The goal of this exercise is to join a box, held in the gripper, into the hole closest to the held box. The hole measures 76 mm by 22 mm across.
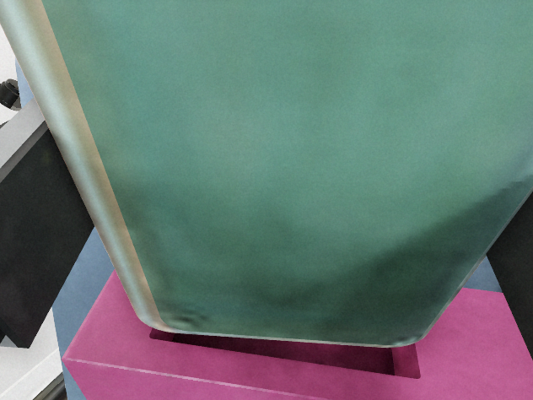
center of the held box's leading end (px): (279, 307)
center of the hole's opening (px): (284, 323)
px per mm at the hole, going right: 3.4
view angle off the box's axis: 28°
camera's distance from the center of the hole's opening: 11.7 cm

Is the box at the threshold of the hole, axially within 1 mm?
no
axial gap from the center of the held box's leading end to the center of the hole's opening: 7 mm
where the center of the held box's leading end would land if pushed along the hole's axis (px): (278, 321)

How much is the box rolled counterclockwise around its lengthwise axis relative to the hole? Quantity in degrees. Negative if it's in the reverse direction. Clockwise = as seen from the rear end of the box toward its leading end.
5

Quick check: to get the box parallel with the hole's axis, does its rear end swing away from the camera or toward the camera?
away
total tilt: 6°
